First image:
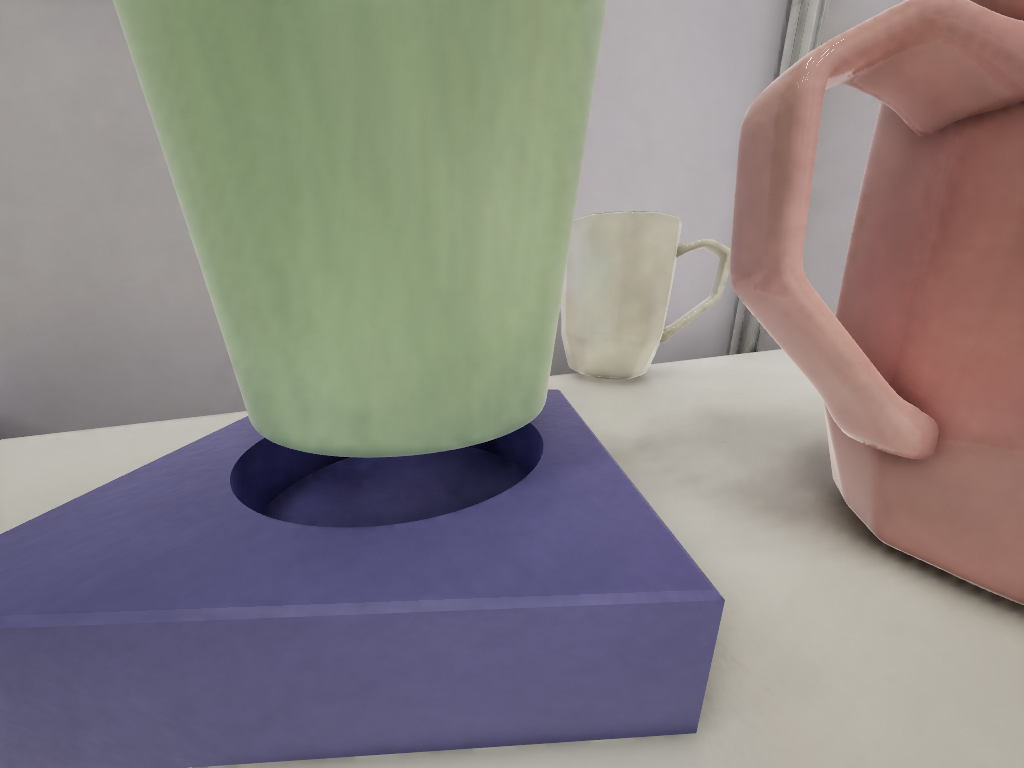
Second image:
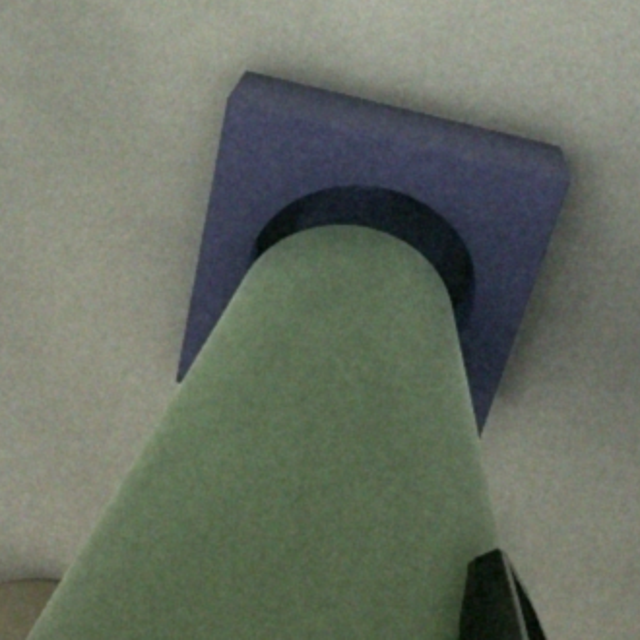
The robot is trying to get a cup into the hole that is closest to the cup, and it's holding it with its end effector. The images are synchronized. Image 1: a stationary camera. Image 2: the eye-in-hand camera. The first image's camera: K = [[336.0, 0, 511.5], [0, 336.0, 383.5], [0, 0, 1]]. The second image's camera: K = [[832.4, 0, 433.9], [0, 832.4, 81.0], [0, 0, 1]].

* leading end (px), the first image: (414, 403)
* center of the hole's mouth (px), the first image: (406, 438)
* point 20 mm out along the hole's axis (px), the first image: (402, 358)
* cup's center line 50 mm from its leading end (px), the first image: (403, 163)
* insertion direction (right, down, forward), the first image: [-0.02, 0.97, 0.24]
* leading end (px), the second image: (345, 314)
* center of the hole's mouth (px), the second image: (360, 288)
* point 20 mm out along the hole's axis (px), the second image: (354, 330)
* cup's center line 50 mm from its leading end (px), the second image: (322, 448)
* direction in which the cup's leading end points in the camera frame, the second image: [0.01, -0.35, 0.94]
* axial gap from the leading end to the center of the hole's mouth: 10 mm
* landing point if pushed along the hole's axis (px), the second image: (349, 294)
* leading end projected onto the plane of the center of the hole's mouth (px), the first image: (416, 442)

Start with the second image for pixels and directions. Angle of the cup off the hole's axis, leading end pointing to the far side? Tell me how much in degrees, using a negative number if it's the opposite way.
0.0

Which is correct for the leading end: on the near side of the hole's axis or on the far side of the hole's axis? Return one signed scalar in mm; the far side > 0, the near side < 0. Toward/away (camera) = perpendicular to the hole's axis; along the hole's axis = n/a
3
